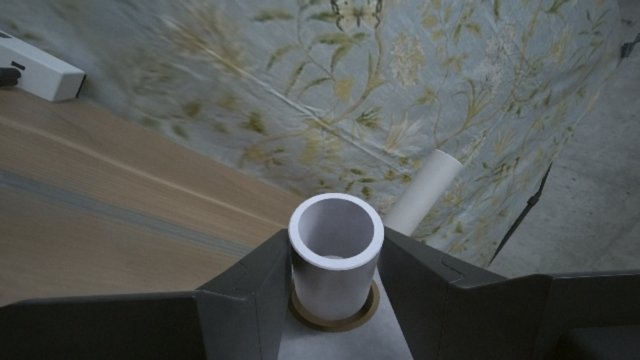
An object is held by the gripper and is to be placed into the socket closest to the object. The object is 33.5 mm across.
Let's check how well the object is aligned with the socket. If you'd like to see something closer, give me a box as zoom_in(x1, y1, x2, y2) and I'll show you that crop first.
zoom_in(210, 90, 480, 360)
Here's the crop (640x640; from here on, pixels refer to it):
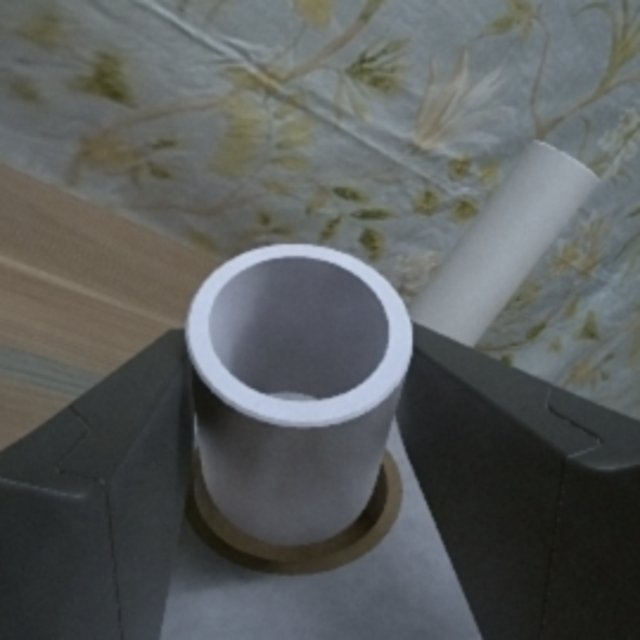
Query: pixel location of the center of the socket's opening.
(290, 477)
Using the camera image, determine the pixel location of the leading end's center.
(289, 453)
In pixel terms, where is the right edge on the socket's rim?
(386, 475)
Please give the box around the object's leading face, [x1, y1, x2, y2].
[201, 378, 376, 546]
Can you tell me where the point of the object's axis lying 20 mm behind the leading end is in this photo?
(293, 397)
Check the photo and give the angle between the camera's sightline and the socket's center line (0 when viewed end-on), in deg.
46.5
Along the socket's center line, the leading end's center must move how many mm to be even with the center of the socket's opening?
8.3 mm
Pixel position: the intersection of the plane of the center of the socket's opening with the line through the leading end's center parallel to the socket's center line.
(290, 487)
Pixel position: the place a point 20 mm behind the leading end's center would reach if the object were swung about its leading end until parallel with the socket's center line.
(286, 365)
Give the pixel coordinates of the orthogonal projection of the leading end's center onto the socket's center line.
(289, 444)
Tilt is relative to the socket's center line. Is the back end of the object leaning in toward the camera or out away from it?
toward
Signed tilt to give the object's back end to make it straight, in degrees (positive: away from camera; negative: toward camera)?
+21.5°
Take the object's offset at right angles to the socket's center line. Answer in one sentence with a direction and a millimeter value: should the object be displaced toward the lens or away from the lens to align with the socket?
It should be displaced 2.7 mm away from the lens.
